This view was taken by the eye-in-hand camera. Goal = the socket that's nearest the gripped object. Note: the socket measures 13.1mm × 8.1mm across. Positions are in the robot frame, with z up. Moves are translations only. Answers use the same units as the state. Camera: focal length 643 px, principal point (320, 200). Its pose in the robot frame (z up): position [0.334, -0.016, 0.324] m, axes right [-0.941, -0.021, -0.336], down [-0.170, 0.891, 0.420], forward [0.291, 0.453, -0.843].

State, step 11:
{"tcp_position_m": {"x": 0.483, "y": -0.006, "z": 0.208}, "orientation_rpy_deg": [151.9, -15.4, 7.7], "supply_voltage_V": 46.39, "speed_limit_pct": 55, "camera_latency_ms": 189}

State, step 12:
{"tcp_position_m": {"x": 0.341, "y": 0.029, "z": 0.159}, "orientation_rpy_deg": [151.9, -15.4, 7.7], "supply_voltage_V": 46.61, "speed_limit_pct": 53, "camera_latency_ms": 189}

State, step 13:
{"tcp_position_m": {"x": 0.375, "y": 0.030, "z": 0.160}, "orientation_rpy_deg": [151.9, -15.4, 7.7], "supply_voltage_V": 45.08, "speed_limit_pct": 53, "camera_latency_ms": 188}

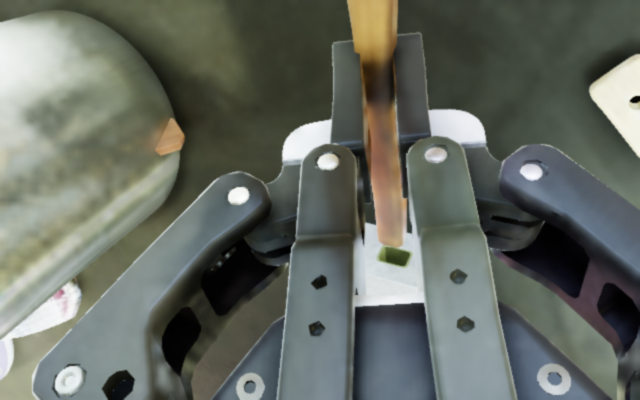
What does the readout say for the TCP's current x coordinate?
0.375 m
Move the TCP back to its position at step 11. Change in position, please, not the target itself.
{"x": 0.108, "y": -0.036, "z": 0.048}
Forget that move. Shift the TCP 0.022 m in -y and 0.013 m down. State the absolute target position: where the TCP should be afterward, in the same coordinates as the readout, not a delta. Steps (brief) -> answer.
Now at {"x": 0.375, "y": 0.030, "z": 0.160}
Move by {"x": 0.000, "y": -0.022, "z": -0.013}
x: 0.375 + 0.000 = 0.375
y: 0.030 - 0.022 = 0.008
z: 0.160 - 0.013 = 0.147
Final answer: {"x": 0.375, "y": 0.008, "z": 0.147}
